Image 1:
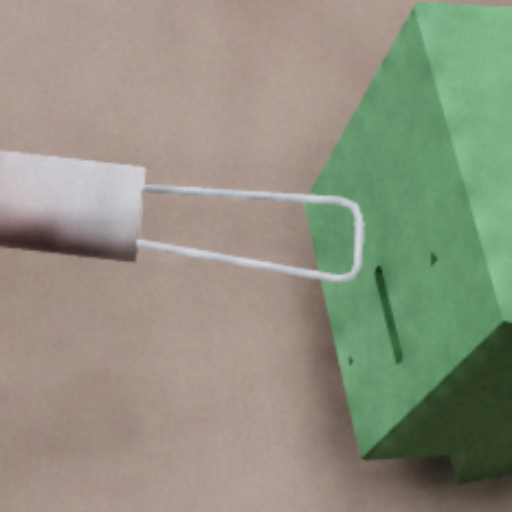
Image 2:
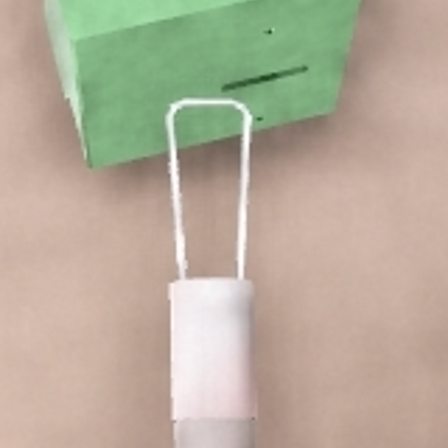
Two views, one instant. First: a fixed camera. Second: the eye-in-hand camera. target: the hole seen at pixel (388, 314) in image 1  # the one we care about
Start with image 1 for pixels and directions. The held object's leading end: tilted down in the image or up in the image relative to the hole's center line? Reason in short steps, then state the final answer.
Leading end at x=362, y=242
30 mm back along its center line: x=129, y=216
If it were straight, that would be at x=133, y=243
The difference has a component of 30.5 px up in the image
At about 8.27 px/mm, that's 30.5 / 8.27 = 3.7 mm
Its back end leans asin(3.7 / 30) = 7° that way, so its leading end points down in the image
=> down
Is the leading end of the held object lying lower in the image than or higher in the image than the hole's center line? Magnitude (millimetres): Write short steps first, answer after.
Leading end at x=362, y=242, hole at x=388, y=314
Gap along the axis ≈ 2.0 mm
Pushed straight in, it lands at x=377, y=241
Its miss has a component of 72.7 px up in the image
Scale that way ≈ 7.95 px/mm
Offset = 72.7 / 7.95 = 9.1 mm
=> higher, 9.1 mm
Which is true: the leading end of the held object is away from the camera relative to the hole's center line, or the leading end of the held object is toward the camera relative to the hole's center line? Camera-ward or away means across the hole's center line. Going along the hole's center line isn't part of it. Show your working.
Image 1: leading end at x=362, y=242, hole at x=388, y=314
Image 2: leading end at x=207, y=98, hole at x=264, y=78
Let g be the gap along the axis, d the offset away from image 1's camera, and s the offset downward in image 1
s ≈ -9.1 mm
In image 1 it looks 3.2 mm out along the axis: 0.89 g + 0.45 d + 0.02 s = 3.2
In image 2 it looks -9.0 mm across the axis (right is positive): -0.68 d + 0.73 s = -9.0
Solving: g = 2.0 mm, d = 3.5 mm
=> away
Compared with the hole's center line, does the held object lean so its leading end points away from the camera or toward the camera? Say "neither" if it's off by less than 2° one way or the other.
toward
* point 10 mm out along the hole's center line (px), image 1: x=314, y=316
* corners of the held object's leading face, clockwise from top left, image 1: x=364, y=202, x=362, y=278, x=360, y=281, x=363, y=207
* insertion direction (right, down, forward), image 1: [0.96, -0.06, 0.27]
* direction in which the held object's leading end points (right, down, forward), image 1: [0.99, 0.10, 0.03]
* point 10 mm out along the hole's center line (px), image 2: x=283, y=134
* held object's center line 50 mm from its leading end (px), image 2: x=215, y=432
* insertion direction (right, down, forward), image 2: [-0.27, -0.90, 0.34]
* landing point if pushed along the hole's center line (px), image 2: x=204, y=87
